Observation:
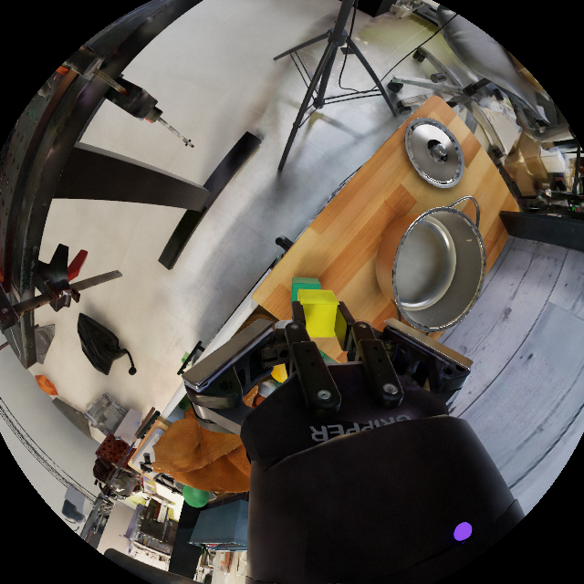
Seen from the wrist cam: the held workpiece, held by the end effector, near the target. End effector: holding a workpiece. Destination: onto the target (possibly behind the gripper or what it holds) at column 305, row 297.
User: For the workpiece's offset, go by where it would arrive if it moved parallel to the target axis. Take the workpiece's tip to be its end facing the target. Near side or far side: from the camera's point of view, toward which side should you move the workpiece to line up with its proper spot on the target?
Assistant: Far side
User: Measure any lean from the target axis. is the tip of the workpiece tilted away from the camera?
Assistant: no
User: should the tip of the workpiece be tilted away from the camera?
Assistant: yes
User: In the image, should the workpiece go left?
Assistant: Yes
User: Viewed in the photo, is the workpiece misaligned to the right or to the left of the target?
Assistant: Right
